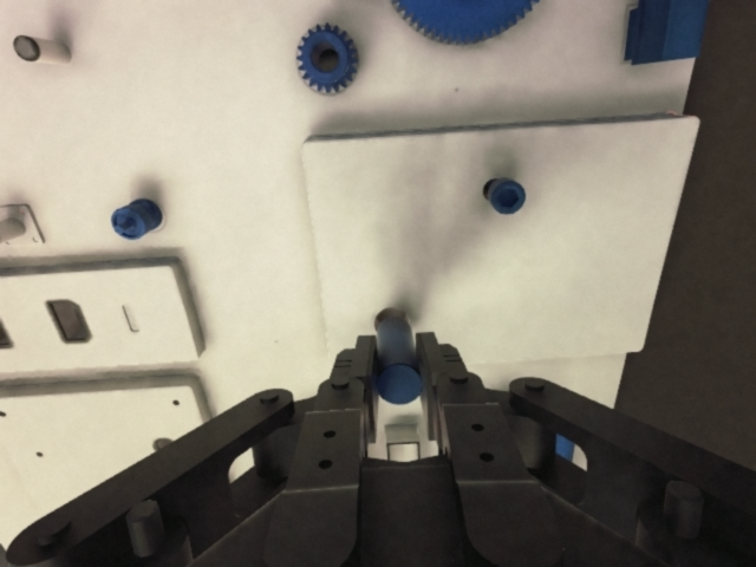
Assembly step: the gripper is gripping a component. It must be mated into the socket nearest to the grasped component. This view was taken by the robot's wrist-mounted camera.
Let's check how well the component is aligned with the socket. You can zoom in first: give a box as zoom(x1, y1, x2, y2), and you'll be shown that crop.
zoom(280, 260, 490, 470)
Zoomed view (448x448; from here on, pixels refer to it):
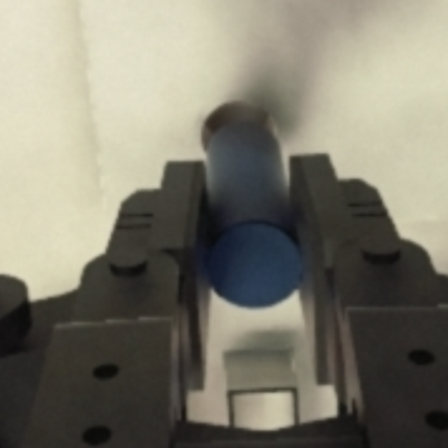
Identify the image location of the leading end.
x=244, y=155
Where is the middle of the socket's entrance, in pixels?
x=239, y=136
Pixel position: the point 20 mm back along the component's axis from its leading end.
x=248, y=192
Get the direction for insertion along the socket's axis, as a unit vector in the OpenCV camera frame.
[-0.02, -0.42, 0.91]
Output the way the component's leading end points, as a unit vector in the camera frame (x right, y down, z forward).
[0.00, -0.24, 0.97]
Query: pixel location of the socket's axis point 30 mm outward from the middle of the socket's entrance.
x=247, y=218
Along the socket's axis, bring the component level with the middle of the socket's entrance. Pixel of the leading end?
x=242, y=143
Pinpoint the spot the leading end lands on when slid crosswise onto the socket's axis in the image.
x=240, y=147
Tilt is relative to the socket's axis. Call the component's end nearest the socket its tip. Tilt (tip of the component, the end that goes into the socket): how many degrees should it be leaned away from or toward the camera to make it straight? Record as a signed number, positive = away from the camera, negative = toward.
-11°
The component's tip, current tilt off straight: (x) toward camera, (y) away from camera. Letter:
y
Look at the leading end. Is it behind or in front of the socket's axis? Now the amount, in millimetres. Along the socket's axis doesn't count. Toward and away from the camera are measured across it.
2 mm behind
